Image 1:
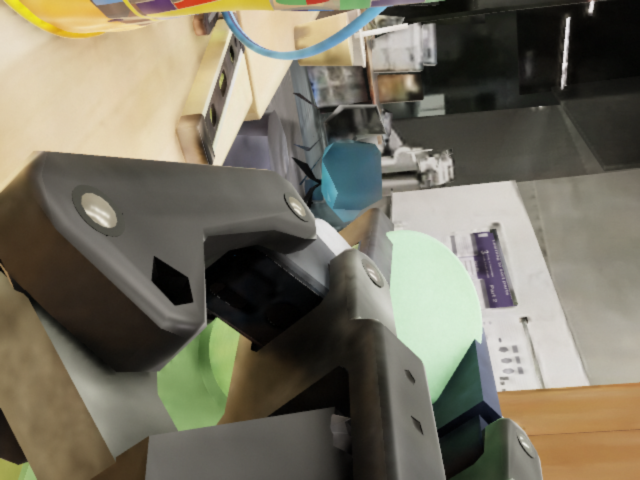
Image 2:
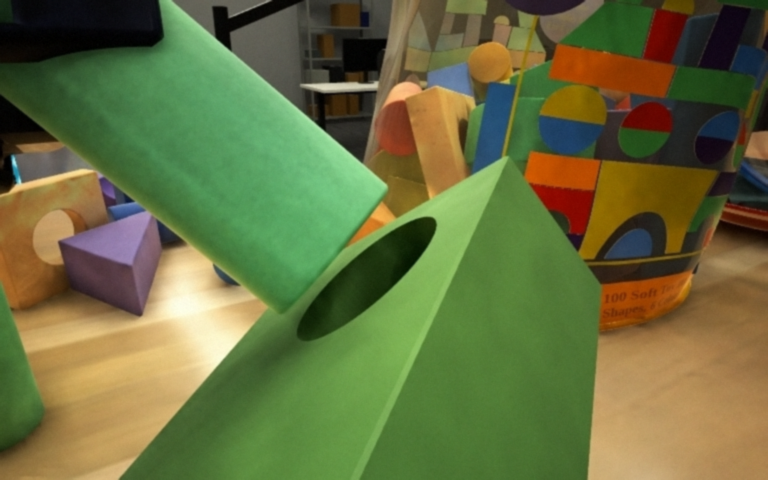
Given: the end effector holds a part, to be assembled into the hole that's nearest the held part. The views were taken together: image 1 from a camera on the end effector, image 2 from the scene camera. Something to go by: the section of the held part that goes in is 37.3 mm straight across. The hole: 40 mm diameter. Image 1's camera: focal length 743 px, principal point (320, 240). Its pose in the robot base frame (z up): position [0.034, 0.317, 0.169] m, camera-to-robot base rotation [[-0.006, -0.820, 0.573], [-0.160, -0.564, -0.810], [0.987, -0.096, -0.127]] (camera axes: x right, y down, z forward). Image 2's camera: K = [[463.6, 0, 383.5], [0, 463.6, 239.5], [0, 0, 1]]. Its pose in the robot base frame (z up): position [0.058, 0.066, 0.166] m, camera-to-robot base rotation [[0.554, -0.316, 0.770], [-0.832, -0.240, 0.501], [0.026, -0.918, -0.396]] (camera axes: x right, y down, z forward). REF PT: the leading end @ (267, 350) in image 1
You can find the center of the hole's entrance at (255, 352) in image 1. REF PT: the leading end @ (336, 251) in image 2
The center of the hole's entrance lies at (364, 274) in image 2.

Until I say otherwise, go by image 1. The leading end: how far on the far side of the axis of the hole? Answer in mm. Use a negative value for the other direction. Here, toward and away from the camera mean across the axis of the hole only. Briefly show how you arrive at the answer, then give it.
Image 1: leading end at (267, 350), hole at (255, 352)
Image 2: leading end at (336, 251), hole at (364, 274)
Let g be the gap along the axis, d the offset away from image 1's camera, and s the offset downward in image 1
s ≈ -0.4 mm
In image 1 it looks 3.5 mm out along the axis: 0.59 g + 0.8 d = 3.5
In image 2 it looks 8.2 mm out along the axis: 0.97 g - 0.1 d - 0.24 s = 8.2
Solving: g = 8.2 mm, d = -1.7 mm
Final answer: -1.7

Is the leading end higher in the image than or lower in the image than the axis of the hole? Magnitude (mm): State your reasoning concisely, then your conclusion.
Leading end at (267, 350), hole at (255, 352)
Gap along the axis ≈ 8.2 mm
Pushed straight in, it lands at (250, 352)
Its miss has a component of 1.2 px toward the top of the picture
Scale that way ≈ 3.36 px/mm
Offset = 1.2 / 3.36 = 0.4 mm
Final answer: Higher, 0.4 mm

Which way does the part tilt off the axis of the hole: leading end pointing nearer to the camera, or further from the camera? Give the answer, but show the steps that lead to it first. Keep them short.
Leading end at (267, 350)
50 mm back along its center line: (360, 329)
If it were straight, that would be at (392, 338)
The difference has a component of 27.9 px nearer to the camera
At about 2.92 px/mm, that's 27.9 / 2.92 = 9.6 mm
Its back end leans asin(9.6 / 50) = 11° that way, so its leading end points further from the camera
Final answer: Further
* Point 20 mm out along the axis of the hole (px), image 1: (297, 348)
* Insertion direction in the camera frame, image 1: [-0.66, 0.17, 0.73]
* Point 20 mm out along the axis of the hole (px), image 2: (306, 207)
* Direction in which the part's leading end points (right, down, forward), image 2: [0.75, 0.65, 0.11]
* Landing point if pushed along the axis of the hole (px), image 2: (359, 277)
